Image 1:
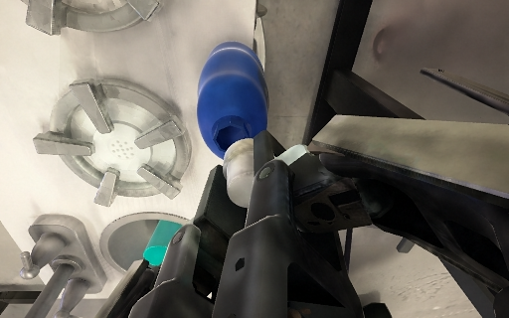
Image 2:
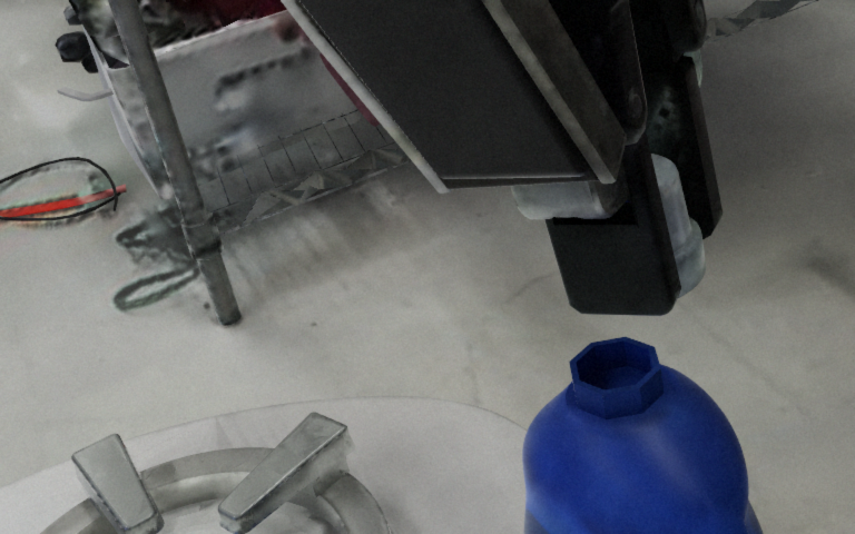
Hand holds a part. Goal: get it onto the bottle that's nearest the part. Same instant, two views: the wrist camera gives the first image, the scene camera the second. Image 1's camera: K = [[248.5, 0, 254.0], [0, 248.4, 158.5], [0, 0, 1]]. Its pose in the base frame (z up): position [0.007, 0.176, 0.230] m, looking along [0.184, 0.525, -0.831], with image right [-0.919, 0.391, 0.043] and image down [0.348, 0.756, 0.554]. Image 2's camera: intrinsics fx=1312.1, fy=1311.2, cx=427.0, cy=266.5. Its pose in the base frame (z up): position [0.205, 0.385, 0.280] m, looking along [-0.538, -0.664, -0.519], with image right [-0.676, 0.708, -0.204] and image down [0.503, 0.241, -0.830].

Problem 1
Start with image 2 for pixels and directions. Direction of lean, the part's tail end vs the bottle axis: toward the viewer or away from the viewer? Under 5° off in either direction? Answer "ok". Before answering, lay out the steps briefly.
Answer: If it were straight, the part would be seen about 57° from end-on
It's seen about 57° from end-on
Its tail end leans 57 - 57 = 0°
Answer: ok
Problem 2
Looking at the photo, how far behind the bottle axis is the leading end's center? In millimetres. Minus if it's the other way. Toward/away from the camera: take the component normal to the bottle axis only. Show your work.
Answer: Image 2: leading end at (645,275), bottle at (614,364)
Image 1: leading end at (249,160), bottle at (231,139)
Let g be the gap along the axis, d the offset away from image 2's camera, and s the offset to the right in image 2
s ≈ 9.0 mm
In image 2 it looks 16.9 mm out along the axis: 0.8 g + 0.6 d - 0.01 s = 16.9
In image 1 it looks 9.5 mm out along the axis: 0.49 g - 0.82 d + 0.29 s = 9.5
Solving: g = 19.0 mm, d = 3.0 mm
Answer: 3.0
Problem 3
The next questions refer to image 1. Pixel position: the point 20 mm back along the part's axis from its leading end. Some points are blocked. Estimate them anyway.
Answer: (250,186)
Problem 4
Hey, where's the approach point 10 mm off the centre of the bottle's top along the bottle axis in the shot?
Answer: (230,149)
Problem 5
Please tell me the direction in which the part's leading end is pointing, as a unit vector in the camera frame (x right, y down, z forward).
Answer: [-0.04, -0.54, 0.84]
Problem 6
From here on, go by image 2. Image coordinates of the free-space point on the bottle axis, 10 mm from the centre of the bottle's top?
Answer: (607,326)
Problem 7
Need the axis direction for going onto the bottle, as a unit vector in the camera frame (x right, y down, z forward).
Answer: [0.20, 0.83, 0.52]
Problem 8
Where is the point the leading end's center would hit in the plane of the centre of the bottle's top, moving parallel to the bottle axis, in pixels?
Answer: (655,350)
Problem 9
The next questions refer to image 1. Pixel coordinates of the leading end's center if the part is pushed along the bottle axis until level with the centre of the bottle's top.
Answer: (248,141)
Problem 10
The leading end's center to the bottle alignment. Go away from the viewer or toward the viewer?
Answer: Toward
